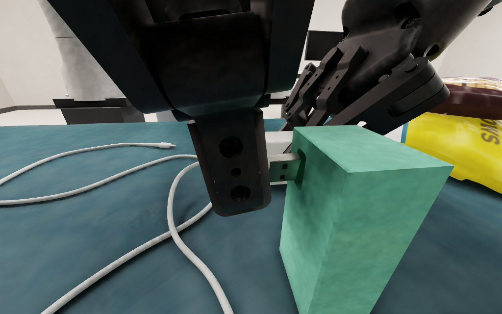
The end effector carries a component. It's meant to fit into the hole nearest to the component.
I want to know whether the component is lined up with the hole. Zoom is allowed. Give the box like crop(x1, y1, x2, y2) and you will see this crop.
crop(240, 130, 340, 230)
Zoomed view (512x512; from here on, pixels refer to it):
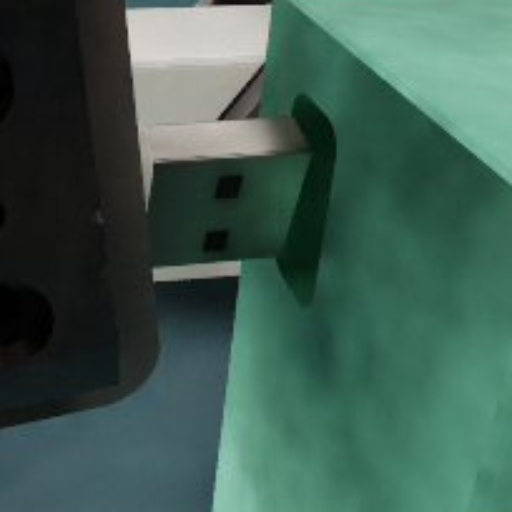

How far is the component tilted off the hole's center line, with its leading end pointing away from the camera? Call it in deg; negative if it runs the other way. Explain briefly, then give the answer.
Leading end at (285, 188)
10 mm back along its center line: (164, 198)
If it were straight, that would be at (163, 195)
The difference has a component of 0.5 px towards the camera
At about 3.05 px/mm, that's 0.5 / 3.05 = 0.2 mm
Its back end leans asin(0.2 / 10) = 1° that way, so its leading end points away from the camera
So: 1

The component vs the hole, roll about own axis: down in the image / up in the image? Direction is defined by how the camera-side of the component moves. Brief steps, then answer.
Across its leading end, its midline runs from (276, 169) to (294, 208)
Matched to the hole, that would run from (274, 175) to (296, 202)
So it's rolled about 15° down in the image
So: down

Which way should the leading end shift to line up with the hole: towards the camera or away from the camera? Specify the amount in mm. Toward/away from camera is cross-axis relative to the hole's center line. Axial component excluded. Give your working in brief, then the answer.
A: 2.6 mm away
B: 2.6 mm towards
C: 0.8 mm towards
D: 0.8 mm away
Leading end at (285, 188), hole at (302, 201)
Gap along the axis ≈ 0.3 mm
Pushed straight in, it lands at (288, 188)
Its miss has a component of 12.7 px away from the camera
Scale that way ≈ 4.84 px/mm
Offset = 12.7 / 4.84 = 2.6 mm
So: B

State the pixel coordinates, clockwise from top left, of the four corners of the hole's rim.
(295, 83), (340, 129), (309, 320), (271, 259)

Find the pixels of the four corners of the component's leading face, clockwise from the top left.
(291, 113), (312, 151), (279, 259), (261, 220)

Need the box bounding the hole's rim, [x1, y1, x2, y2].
[271, 83, 340, 320]

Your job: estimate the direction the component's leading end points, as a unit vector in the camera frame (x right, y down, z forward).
[0.99, -0.07, 0.14]

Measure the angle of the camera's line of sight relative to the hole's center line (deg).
68°

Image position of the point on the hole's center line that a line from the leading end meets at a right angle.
(298, 201)
